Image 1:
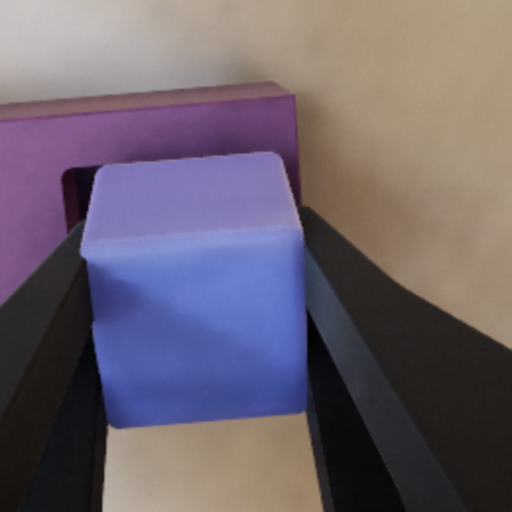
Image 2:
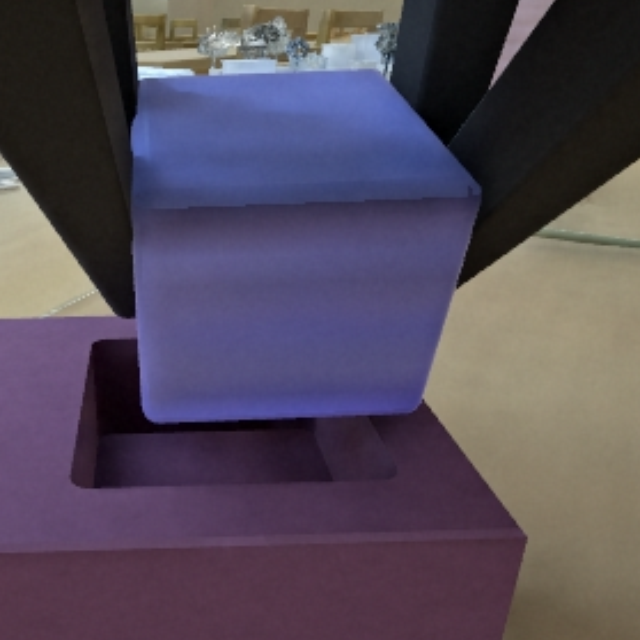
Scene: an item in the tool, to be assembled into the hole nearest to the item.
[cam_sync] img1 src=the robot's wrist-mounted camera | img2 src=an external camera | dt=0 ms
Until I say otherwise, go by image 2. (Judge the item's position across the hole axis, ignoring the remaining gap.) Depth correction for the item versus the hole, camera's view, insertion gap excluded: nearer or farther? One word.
nearer

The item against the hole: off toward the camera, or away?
away

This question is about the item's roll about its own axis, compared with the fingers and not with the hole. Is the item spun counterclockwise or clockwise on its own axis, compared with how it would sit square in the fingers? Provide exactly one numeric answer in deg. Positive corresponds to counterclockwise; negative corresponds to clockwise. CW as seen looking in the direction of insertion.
+1.5

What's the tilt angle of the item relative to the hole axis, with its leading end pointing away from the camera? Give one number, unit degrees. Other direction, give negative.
+14.6

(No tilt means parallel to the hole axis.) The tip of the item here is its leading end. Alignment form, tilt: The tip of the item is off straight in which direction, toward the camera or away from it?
The tip is off straight by 14.6° away from the camera.

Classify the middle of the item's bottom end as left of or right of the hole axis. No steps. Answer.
Right
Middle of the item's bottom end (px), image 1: (195, 240)
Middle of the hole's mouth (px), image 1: (165, 258)
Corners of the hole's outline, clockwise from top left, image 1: (59, 168), (251, 152), (265, 344), (81, 360)
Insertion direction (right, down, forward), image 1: [-0.03, -0.17, 0.99]
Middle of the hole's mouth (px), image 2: (218, 395)
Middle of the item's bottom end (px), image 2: (261, 332)
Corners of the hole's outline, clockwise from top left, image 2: (92, 339), (319, 333), (404, 479), (67, 489)
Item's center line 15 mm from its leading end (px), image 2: (270, 222)
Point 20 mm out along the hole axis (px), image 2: (221, 230)
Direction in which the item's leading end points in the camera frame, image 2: [0.03, 0.78, 0.62]
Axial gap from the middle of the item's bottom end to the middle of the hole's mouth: 6.1 mm
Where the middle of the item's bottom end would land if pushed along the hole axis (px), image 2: (259, 377)
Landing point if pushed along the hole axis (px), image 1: (195, 231)

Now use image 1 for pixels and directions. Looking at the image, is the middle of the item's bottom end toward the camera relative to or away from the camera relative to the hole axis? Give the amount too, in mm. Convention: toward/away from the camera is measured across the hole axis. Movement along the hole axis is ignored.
4.7 mm toward

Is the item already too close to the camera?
Yes
